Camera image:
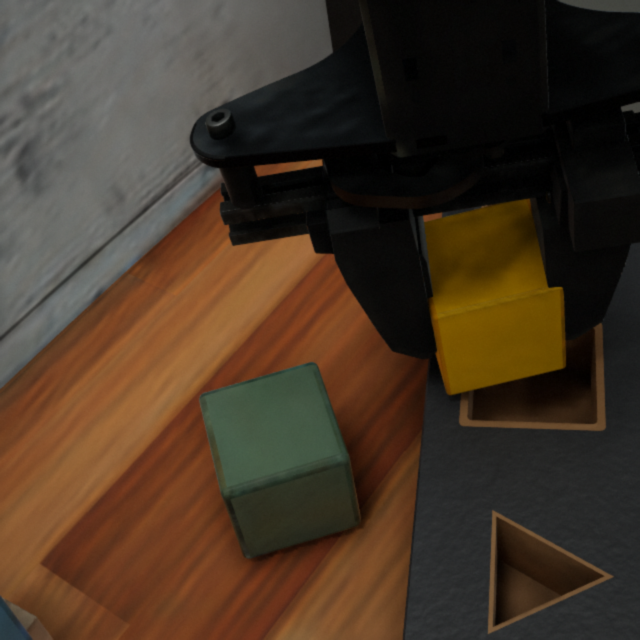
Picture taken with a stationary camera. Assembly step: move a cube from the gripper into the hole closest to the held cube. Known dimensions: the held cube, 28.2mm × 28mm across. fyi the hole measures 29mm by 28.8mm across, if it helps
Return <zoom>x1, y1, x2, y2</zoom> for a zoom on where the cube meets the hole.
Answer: <zoom>300, 180, 620, 500</zoom>
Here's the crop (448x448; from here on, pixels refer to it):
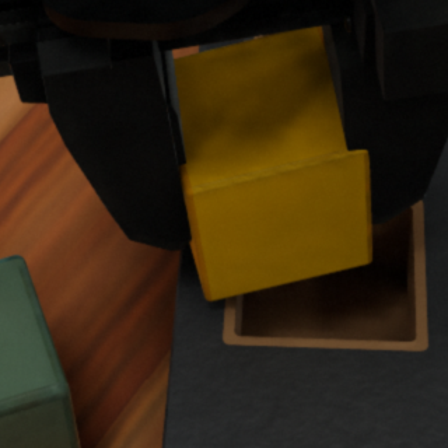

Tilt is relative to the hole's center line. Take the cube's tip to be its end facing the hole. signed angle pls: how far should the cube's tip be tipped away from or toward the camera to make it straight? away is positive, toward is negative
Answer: -3.8°

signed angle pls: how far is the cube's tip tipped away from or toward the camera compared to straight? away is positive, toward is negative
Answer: +3.8°

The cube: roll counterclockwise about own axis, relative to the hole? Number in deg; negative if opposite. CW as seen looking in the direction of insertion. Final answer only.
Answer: 16.0

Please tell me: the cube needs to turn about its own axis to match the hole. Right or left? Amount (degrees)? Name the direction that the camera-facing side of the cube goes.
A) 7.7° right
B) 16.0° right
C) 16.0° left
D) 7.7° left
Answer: C

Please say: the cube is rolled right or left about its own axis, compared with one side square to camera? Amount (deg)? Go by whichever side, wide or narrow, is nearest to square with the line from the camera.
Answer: 8.8° right

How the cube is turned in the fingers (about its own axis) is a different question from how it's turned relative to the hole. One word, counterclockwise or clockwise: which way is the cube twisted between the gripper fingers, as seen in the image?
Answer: counterclockwise

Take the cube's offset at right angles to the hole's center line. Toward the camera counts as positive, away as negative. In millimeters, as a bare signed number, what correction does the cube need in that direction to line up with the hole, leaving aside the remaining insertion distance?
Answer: 7

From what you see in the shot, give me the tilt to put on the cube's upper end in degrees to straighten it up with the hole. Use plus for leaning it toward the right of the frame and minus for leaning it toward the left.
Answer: 3.4°

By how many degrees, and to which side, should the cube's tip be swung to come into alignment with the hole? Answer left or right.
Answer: 3.4 degrees, left

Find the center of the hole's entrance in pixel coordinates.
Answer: (325, 269)

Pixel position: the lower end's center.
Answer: (269, 219)

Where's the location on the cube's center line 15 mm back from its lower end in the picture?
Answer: (262, 163)

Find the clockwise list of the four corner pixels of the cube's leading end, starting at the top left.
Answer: (171, 178), (328, 139), (375, 265), (206, 305)

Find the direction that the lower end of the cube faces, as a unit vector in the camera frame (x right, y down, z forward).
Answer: [0.20, 0.62, 0.76]

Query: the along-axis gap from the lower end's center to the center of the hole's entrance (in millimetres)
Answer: 4

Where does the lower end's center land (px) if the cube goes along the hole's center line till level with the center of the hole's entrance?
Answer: (269, 235)

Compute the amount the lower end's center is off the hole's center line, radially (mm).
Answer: 12
